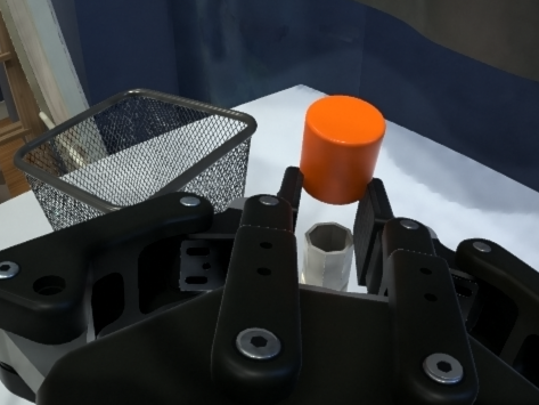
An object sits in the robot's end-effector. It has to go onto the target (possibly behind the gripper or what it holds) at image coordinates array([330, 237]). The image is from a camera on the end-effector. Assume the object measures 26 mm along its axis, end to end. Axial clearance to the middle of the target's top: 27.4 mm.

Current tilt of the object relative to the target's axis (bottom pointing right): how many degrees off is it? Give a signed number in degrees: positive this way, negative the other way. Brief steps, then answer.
Bottom at (334, 179)
20 mm back along its center line: (343, 133)
If it were straight, that would be at (339, 126)
The difference has a component of 4.9 px right
At about 3.22 px/mm, that's 4.9 / 3.22 = 1.5 mm
Its upper end leans asin(1.5 / 20) = 4° that way, so its bottom points left
So: -4

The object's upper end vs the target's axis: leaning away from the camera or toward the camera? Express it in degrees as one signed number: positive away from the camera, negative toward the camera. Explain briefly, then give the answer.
Bottom at (334, 179)
20 mm back along its center line: (343, 133)
If it were straight, that would be at (339, 126)
The difference has a component of 5.5 px toward the camera
At about 1.49 px/mm, that's 5.5 / 1.49 = 3.7 mm
Its upper end leans asin(3.7 / 20) = 11° that way, so its bottom points away from the camera
So: -11

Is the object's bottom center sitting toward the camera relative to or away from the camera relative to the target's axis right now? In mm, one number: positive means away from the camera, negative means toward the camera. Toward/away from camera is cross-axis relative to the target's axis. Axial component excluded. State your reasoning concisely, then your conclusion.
Bottom at (334, 179), target at (330, 237)
Gap along the axis ≈ 27.4 mm
Pushed straight on, it lands at (328, 240)
Its miss has a component of 2.9 px toward the camera
Scale that way ≈ 1.76 px/mm
Offset = 2.9 / 1.76 = 1.6 mm
So: -1.6

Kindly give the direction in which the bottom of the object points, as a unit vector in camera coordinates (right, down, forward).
[-0.06, 0.66, 0.75]
